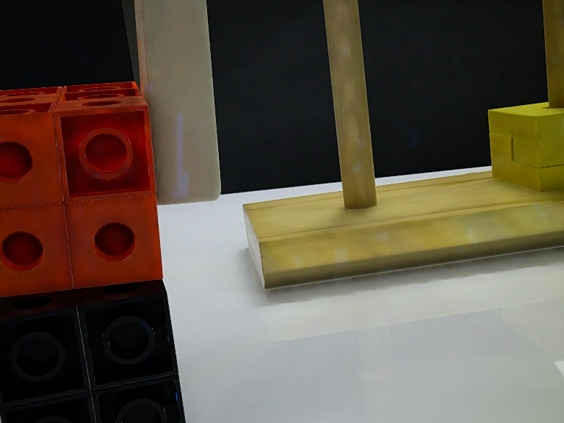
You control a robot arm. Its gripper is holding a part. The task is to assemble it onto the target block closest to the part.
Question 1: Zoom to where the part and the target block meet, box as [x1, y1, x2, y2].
[0, 40, 350, 390]
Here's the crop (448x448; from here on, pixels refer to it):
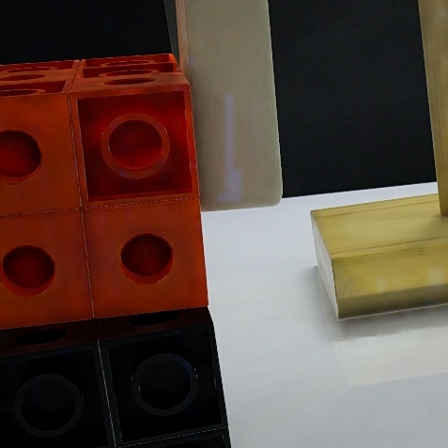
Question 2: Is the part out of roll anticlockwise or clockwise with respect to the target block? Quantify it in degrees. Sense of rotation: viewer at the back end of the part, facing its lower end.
1° clockwise
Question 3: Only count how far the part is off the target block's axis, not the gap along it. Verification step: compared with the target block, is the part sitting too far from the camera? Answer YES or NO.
YES
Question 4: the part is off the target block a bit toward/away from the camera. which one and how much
away, 3 mm
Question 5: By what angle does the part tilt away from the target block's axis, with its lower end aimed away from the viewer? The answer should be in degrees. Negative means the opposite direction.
+5
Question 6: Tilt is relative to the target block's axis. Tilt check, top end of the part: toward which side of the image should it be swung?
Left
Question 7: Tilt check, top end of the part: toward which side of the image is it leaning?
Right
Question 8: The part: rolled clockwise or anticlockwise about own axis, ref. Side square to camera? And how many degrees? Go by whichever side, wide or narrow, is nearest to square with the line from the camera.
3° clockwise
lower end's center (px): [97, 272]
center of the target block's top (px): [99, 302]
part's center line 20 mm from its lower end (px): [85, 171]
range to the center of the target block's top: 21.3 cm
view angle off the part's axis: 74°
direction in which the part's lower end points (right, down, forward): [0.05, 0.97, 0.25]
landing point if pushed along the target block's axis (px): [101, 297]
